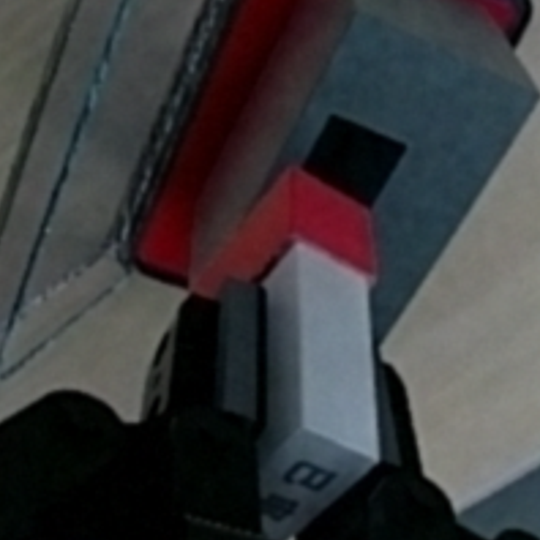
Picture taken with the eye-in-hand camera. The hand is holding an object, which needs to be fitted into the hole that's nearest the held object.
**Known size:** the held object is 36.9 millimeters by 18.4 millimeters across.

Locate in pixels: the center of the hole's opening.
[331, 197]

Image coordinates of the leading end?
[276, 251]

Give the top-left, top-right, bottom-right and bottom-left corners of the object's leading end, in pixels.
[291, 163], [369, 209], [263, 329], [188, 291]

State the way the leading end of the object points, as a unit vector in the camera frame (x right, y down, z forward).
[0.02, -0.50, 0.86]

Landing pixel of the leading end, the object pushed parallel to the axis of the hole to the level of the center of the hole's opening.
[270, 169]

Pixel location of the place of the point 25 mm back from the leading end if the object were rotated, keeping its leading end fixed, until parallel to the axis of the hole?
[281, 329]

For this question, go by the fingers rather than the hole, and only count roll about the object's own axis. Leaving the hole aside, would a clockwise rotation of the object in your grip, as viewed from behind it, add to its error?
Yes

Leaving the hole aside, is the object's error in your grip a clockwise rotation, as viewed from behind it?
Yes

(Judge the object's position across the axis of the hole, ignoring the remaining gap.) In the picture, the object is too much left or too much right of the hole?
Too much left

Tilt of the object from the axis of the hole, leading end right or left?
Right

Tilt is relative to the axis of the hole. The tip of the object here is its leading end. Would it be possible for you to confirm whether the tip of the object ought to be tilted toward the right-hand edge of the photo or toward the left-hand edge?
It ought to be tilted toward the left-hand edge.

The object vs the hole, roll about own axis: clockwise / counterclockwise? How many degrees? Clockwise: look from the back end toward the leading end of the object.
Clockwise, 8°

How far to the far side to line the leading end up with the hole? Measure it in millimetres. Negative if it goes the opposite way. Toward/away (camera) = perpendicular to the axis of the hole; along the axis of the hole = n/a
9.2

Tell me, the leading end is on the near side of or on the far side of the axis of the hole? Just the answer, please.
Near side

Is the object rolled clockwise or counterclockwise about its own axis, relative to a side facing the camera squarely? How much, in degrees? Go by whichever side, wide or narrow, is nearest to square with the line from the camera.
Clockwise, 34°
